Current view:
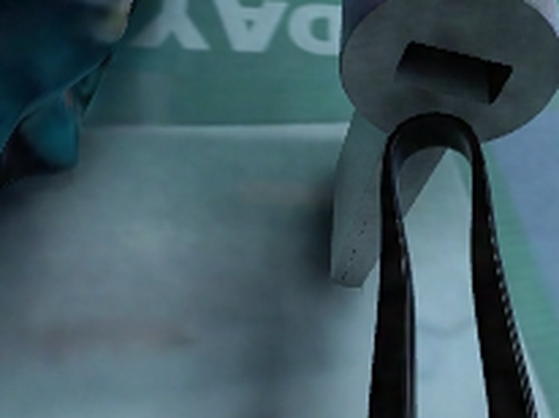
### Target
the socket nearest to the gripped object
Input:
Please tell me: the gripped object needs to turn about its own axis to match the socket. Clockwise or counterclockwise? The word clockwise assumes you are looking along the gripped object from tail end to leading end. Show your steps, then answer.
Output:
Across its leading end, its midline runs from (403,129) to (457,123)
Matched to the socket, that would run from (404,121) to (456,131)
So it's rolled about 25° counterclockwise
=> Clockwise

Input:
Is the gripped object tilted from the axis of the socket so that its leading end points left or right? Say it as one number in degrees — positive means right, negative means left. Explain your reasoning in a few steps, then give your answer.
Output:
Leading end at (430,126)
50 mm back along its center line: (451,398)
If it were straight, that would be at (441,392)
The difference has a component of 9.8 px right
At about 7.08 px/mm, that's 9.8 / 7.08 = 1.4 mm
Its tail end leans asin(1.4 / 50) = 2° that way, so its leading end points left
=> -2

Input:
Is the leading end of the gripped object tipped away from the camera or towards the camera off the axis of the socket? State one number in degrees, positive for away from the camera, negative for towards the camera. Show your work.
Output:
If it were straight, the gripped object would be seen about 48° from end-on
It's seen about 50° from end-on
Its tail end leans 50 - 48 = 2° away from the camera, so its leading end points towards the camera
=> -2

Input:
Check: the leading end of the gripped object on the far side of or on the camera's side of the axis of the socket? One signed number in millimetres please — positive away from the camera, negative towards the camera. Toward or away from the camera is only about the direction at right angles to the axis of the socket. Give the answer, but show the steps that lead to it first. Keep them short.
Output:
Leading end at (430,126), socket at (452,74)
Gap along the axis ≈ 2.9 mm
Pushed straight in, it lands at (430,114)
Its miss has a component of 38.4 px away from the camera
Scale that way ≈ 4.14 px/mm
Offset = 38.4 / 4.14 = 9.3 mm
=> 9.3
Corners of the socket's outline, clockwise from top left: (408,40), (515,66), (492,105), (390,81)
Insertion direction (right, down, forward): [-0.04, -0.83, 0.56]
